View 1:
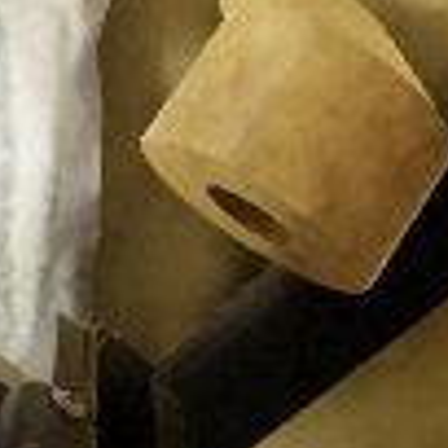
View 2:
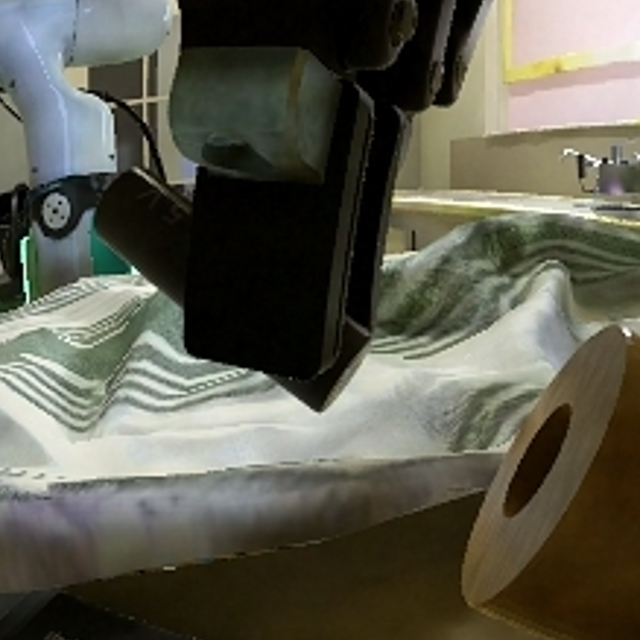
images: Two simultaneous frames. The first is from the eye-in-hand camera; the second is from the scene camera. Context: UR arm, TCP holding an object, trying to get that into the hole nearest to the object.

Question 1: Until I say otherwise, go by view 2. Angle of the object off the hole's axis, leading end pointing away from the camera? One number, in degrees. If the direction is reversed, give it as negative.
+1
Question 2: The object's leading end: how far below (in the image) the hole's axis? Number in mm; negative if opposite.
+2.6
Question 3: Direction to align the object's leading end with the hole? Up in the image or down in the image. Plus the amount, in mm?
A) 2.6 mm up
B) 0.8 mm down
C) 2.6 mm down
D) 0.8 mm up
A
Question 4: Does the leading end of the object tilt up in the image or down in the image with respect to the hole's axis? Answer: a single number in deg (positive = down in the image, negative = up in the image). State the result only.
+6
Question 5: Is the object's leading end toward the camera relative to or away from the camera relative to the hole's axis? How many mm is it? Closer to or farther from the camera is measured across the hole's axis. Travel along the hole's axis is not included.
away, 6.4 mm
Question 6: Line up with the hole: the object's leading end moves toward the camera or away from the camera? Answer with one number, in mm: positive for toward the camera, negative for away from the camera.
+6.4
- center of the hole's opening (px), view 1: (252, 217)
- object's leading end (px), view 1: (123, 343)
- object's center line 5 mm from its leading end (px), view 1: (106, 369)
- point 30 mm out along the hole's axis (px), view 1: (149, 372)
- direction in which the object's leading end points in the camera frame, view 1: [0.54, -0.80, 0.27]
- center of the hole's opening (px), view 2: (536, 460)
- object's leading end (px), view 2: (351, 378)
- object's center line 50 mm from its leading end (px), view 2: (122, 201)
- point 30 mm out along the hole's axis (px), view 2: (344, 352)
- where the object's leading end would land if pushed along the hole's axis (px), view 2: (518, 471)
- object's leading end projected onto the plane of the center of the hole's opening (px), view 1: (219, 201)
